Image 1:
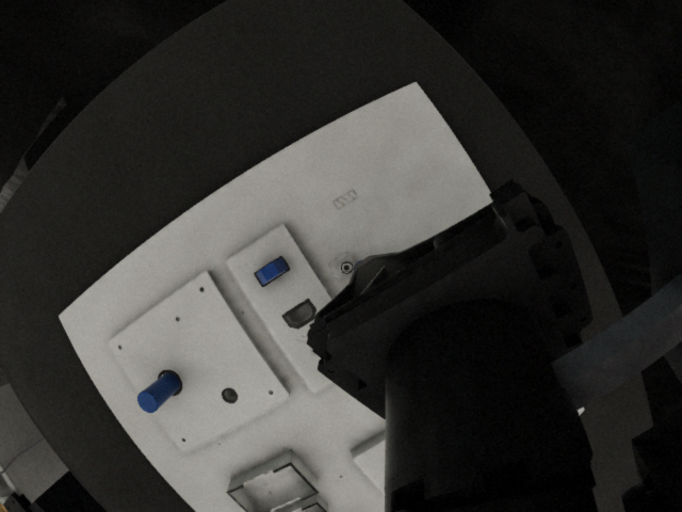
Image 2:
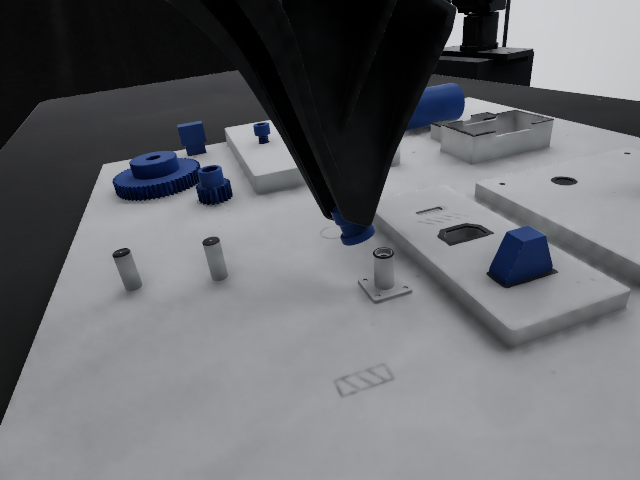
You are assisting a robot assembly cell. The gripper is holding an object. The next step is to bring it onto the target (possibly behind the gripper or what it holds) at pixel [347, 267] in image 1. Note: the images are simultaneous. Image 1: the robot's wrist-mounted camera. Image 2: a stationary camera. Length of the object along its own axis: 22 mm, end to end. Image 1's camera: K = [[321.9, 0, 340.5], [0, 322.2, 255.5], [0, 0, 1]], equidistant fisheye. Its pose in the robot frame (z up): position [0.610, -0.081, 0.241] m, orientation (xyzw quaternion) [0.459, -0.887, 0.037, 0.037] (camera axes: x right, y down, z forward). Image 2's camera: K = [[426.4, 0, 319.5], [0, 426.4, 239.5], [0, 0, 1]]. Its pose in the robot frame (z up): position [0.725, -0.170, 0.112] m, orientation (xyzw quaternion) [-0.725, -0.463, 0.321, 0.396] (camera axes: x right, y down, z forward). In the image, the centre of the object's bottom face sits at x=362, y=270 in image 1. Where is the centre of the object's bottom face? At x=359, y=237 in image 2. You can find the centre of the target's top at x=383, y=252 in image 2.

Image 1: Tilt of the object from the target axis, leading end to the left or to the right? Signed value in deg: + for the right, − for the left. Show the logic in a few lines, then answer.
Leading end at x=362, y=270
10 mm back along its center line: x=370, y=271
If it were straight, that would be at x=365, y=270
The difference has a component of 5.1 px to the right
At about 1.54 px/mm, that's 5.1 / 1.54 = 3.3 mm
Its rear end leans asin(3.3 / 10) = 19° that way, so its leading end points to the left
Final answer: -19

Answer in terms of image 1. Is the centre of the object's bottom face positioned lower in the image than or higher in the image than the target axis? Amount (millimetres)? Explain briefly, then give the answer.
Leading end at x=362, y=270, target at x=347, y=267
Gap along the axis ≈ 5.4 mm
Pushed straight on, it lands at x=361, y=270
Its miss has a component of 2.6 px toward the bottom of the picture
Scale that way ≈ 1.47 px/mm
Offset = 2.6 / 1.47 = 1.8 mm
Final answer: 1.8 mm lower
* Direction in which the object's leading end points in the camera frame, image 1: [-0.43, -0.06, 0.90]
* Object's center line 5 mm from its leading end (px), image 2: x=354, y=226
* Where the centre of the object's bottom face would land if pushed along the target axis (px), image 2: x=360, y=249

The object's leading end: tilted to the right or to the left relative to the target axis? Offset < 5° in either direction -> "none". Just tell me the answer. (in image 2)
Right

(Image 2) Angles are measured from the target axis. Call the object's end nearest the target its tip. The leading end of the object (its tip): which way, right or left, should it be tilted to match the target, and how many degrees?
Left, 18°
